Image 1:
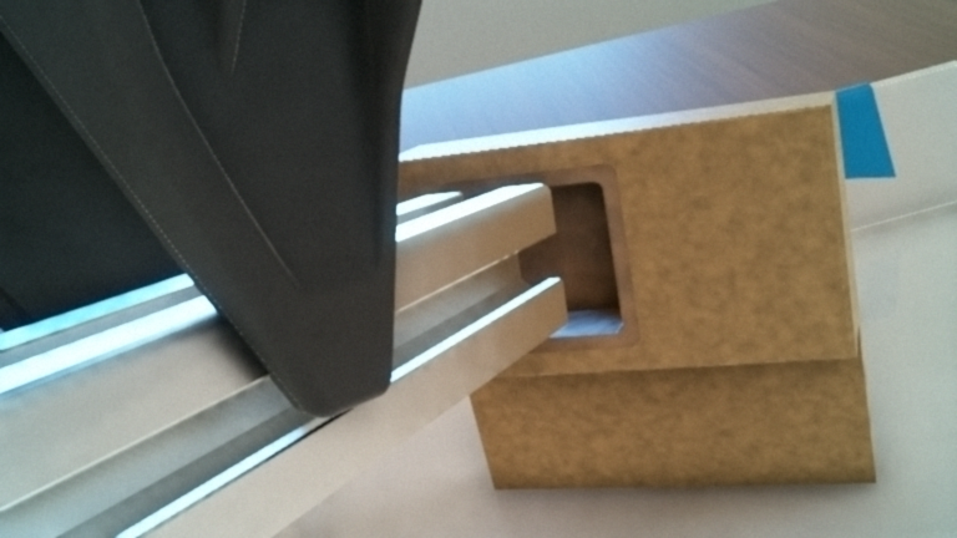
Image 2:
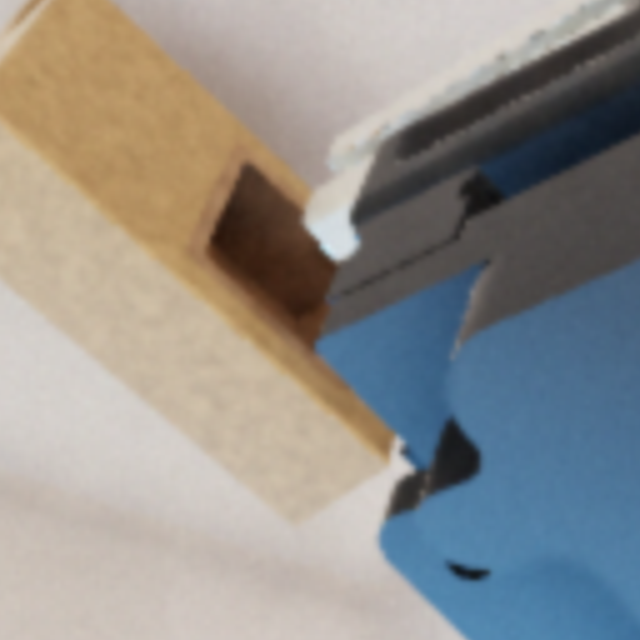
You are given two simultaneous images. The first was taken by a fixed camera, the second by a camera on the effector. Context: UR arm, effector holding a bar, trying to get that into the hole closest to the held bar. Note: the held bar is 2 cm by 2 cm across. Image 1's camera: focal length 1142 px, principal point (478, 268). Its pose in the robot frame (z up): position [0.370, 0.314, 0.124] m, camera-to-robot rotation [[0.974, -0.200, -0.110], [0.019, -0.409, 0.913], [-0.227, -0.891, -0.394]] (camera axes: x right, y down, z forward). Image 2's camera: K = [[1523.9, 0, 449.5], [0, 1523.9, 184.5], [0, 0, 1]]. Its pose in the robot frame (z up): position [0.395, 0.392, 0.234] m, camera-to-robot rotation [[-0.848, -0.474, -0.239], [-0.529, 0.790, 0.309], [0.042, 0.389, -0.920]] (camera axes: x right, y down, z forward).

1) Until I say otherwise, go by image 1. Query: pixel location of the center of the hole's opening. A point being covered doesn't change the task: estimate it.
(538, 264)
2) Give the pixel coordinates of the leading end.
(493, 260)
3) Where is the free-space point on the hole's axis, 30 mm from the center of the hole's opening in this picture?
(474, 322)
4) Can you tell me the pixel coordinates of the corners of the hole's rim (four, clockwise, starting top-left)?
(453, 197), (601, 180), (623, 332), (478, 342)
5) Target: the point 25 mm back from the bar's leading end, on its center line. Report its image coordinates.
(410, 301)
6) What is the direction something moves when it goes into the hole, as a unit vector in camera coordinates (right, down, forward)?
[0.32, -0.25, 0.91]
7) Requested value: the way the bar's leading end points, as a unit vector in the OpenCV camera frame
[0.41, -0.20, 0.89]
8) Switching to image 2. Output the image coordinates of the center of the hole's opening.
(290, 262)
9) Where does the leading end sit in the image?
(370, 233)
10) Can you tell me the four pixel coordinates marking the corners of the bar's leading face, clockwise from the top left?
(337, 134), (432, 243), (406, 338), (300, 222)
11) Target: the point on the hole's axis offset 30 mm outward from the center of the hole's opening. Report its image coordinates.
(458, 135)
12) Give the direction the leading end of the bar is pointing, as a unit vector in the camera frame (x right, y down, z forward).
[-0.78, 0.45, 0.44]
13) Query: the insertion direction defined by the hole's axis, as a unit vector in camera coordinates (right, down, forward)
[-0.73, 0.54, 0.42]
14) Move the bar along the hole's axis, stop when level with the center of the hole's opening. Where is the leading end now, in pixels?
(294, 290)
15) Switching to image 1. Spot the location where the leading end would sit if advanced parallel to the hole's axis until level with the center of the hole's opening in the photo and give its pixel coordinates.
(521, 238)
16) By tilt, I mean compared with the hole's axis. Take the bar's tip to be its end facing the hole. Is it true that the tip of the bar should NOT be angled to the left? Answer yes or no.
no
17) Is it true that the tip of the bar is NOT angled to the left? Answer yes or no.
yes
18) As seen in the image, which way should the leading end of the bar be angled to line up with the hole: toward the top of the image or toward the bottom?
top
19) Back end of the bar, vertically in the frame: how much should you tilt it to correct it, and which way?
2°, down
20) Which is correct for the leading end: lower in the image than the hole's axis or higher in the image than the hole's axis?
higher
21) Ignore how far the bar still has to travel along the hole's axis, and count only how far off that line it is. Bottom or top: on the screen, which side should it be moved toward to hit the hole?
bottom
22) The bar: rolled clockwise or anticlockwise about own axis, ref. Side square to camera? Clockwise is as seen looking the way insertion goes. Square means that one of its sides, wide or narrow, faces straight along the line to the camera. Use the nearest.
clockwise
